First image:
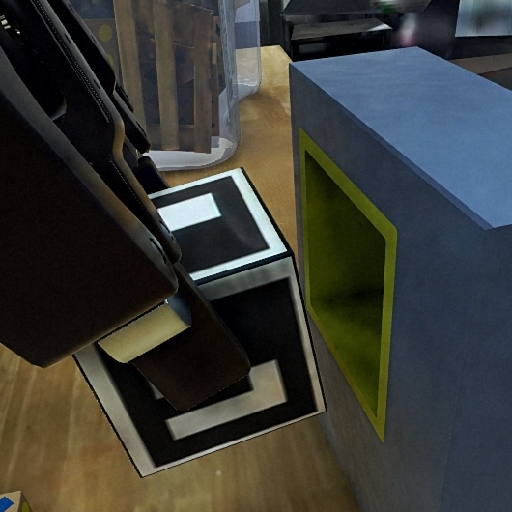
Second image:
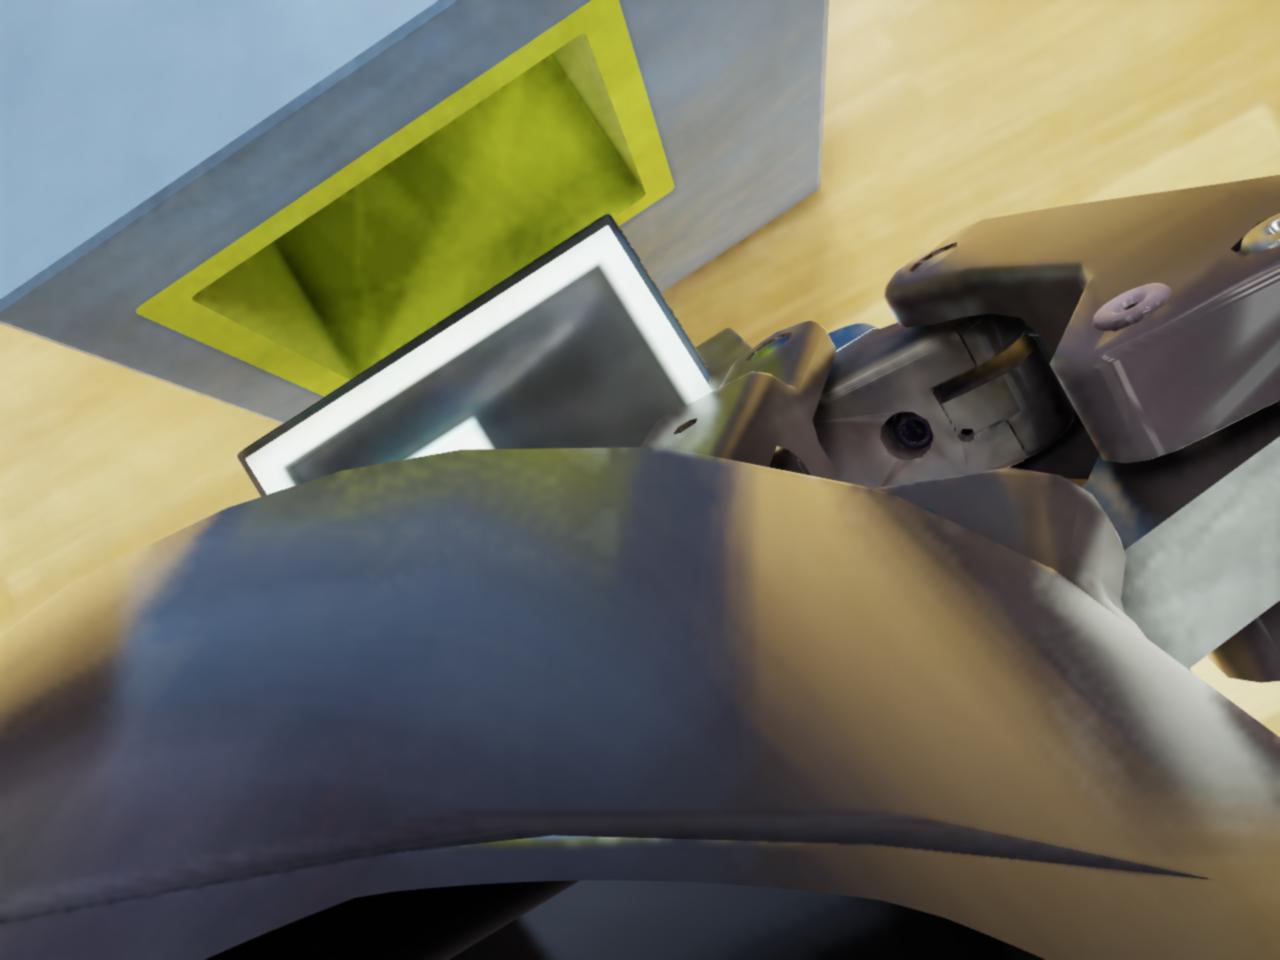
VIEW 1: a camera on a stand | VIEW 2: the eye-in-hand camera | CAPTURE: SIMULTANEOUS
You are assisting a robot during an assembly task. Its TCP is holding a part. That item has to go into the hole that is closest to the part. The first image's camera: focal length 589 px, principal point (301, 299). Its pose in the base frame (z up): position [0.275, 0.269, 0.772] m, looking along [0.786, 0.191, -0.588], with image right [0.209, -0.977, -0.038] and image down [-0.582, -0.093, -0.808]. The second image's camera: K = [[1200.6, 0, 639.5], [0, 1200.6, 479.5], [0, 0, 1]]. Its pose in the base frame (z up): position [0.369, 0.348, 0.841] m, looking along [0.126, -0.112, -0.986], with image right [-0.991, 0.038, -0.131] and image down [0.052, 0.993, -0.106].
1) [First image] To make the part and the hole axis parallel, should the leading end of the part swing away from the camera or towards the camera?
Away
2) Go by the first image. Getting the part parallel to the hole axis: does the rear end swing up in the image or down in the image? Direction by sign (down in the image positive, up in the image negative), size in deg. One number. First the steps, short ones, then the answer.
Leading end at (284, 284)
20 mm back along its center line: (221, 305)
If it were straight, that would be at (219, 298)
The difference has a component of 6.9 px down in the image
At about 3.39 px/mm, that's 6.9 / 3.39 = 2.0 mm
Its rear end leans asin(2.0 / 20) = 6° that way, so its leading end points up in the image
=> -6
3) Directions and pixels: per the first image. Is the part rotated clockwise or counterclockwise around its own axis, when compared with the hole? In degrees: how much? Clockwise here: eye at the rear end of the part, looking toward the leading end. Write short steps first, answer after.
Across its leading end, its midline runs from (265, 202) to (301, 353)
Matched to the hole, that would run from (265, 203) to (300, 352)
So it's rolled about 1° counterclockwise
=> 1 degree counterclockwise
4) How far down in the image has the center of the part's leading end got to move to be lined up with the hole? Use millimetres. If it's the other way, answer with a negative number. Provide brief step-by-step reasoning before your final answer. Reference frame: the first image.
Leading end at (284, 284), hole at (339, 279)
Gap along the axis ≈ 14.7 mm
Pushed straight in, it lands at (330, 275)
Its miss has a component of 6.0 px up in the image
Scale that way ≈ 3.33 px/mm
Offset = 6.0 / 3.33 = 1.8 mm
=> 1.8
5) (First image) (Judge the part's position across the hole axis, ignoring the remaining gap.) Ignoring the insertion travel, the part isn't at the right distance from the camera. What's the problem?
It's too far from the camera.
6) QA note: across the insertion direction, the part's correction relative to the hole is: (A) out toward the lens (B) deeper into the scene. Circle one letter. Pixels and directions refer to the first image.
A
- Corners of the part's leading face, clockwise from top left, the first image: (243, 165), (294, 251), (329, 412), (278, 306)
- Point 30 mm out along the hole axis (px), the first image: (239, 300)
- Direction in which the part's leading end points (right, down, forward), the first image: [0.94, -0.31, 0.14]
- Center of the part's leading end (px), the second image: (467, 352)
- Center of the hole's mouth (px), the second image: (453, 238)
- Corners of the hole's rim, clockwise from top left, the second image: (188, 298), (585, 31), (646, 195), (360, 385)
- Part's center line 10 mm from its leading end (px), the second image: (503, 410)
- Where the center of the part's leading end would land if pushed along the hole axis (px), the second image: (417, 272)
